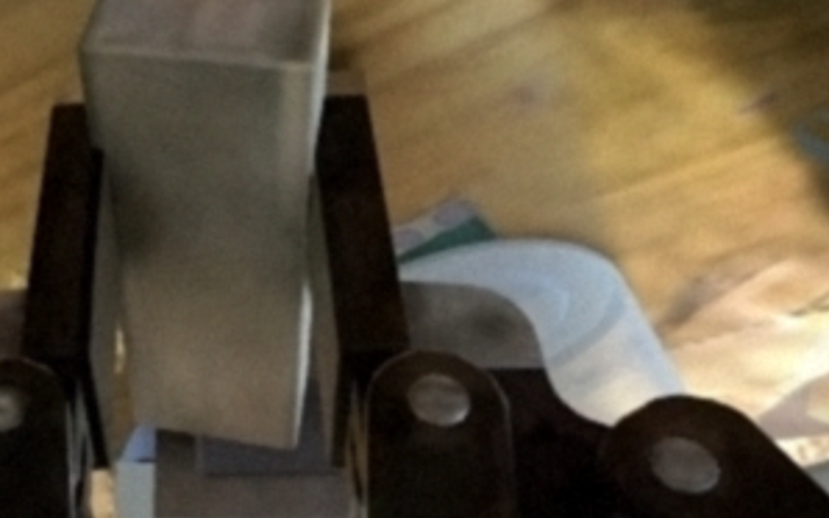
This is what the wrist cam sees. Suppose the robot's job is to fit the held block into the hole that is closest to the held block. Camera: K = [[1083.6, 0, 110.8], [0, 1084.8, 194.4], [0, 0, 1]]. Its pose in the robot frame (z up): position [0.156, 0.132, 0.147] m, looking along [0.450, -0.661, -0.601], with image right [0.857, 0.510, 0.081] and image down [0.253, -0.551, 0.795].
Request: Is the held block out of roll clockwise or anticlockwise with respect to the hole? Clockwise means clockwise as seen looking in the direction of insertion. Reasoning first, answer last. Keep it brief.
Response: Across its leading end, its midline runs from (144, 384) to (301, 409)
Matched to the hole, that would run from (143, 397) to (302, 396)
So it's rolled about 11° clockwise
Answer: clockwise
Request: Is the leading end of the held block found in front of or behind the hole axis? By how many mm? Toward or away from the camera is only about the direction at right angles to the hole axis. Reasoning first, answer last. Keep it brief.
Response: Leading end at (221, 397), hole at (278, 426)
Gap along the axis ≈ 4.1 mm
Pushed straight in, it lands at (222, 408)
Its miss has a component of 16.8 px away from the viewer
Scale that way ≈ 5.9 px/mm
Offset = 16.8 / 5.9 = 2.8 mm
Answer: 2.8 mm behind
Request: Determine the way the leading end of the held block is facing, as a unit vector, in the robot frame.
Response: [0.58, -0.81, 0.10]
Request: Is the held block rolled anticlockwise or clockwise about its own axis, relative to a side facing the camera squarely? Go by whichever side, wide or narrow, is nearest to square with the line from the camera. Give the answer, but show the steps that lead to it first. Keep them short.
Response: Across its leading end, its midline runs from (144, 384) to (301, 409)
Square to the camera, that would run from (143, 399) to (302, 395)
So it's rolled about 12° clockwise
Answer: clockwise
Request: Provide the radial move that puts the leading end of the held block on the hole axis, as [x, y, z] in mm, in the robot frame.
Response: [6.5, 4.9, 4.1]
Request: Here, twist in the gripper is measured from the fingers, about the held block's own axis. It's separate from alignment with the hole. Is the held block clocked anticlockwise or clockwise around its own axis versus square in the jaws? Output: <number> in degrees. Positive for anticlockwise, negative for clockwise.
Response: -11
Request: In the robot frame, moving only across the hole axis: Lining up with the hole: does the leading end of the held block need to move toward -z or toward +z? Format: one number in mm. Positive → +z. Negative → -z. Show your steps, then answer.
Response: Move to the right ≈ 8.7 mm, along [0.79, 0.59, 0.15]
Move away from the viewer ≈ -2.9 mm, along [0.12, 0.09, -0.99]
z: 8.7 × 0.15 + -2.9 × -0.99 = 4.2 mm
Answer: 4.2
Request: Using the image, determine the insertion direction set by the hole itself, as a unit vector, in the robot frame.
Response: [0.60, -0.80, 0.00]
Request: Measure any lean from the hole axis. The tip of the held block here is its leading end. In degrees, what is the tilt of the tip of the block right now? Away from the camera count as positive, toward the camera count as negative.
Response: -6°
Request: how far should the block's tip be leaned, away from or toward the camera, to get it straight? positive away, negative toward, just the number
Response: +6°
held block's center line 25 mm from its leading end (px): (217, 300)
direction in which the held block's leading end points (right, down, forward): [0.10, 0.67, 0.74]
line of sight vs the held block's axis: 32 deg
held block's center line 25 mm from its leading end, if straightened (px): (217, 315)
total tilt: 6 deg
